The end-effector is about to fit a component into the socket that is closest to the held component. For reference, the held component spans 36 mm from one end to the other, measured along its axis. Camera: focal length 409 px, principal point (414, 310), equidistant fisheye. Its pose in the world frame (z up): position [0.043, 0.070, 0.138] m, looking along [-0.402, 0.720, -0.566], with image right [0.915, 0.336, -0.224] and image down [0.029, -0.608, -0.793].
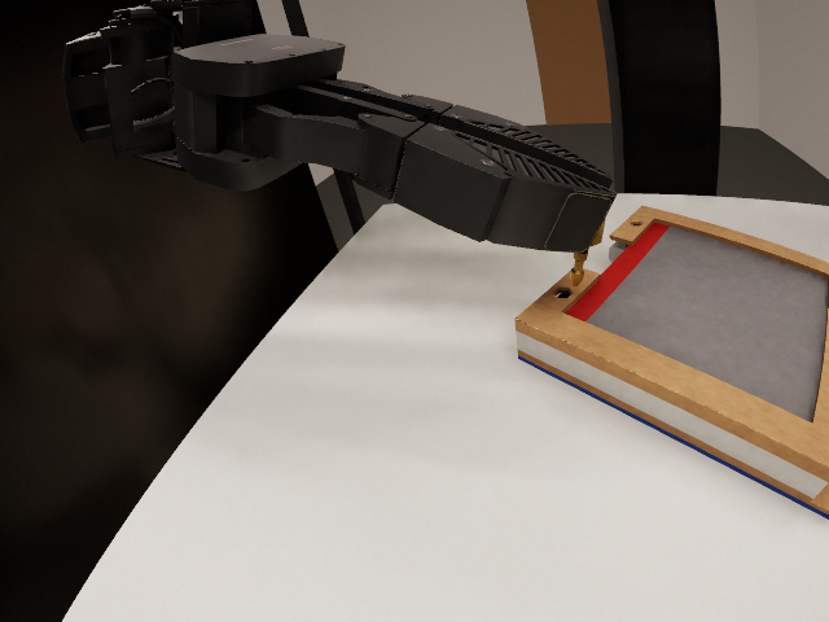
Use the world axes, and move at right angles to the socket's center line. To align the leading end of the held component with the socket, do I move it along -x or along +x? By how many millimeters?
-x, 6 mm
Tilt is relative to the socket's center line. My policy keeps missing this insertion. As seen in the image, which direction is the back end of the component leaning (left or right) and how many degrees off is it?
Right, 9 degrees
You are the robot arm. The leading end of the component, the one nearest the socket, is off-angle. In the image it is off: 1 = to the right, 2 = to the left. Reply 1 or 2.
2
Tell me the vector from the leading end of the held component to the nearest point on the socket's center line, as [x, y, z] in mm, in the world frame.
[-6.1, 5.9, 0.0]
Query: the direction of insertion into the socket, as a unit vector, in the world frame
[0.00, 0.00, -1.00]
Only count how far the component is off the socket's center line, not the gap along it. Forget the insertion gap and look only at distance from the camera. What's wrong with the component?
Too close to the camera.
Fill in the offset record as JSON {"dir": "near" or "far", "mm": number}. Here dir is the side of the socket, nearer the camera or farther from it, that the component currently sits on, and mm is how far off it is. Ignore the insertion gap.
{"dir": "near", "mm": 6}
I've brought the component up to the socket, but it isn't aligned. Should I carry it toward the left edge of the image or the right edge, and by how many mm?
The left edge, 6 mm
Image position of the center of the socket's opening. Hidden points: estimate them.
(562, 292)
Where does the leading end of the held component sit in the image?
(575, 285)
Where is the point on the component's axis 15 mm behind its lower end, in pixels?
(580, 256)
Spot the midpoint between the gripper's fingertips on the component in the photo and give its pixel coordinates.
(598, 212)
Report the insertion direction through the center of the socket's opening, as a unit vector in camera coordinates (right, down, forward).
[0.22, 0.79, 0.57]
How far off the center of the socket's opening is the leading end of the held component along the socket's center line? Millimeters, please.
8 mm
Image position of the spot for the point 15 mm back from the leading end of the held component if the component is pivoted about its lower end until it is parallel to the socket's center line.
(574, 256)
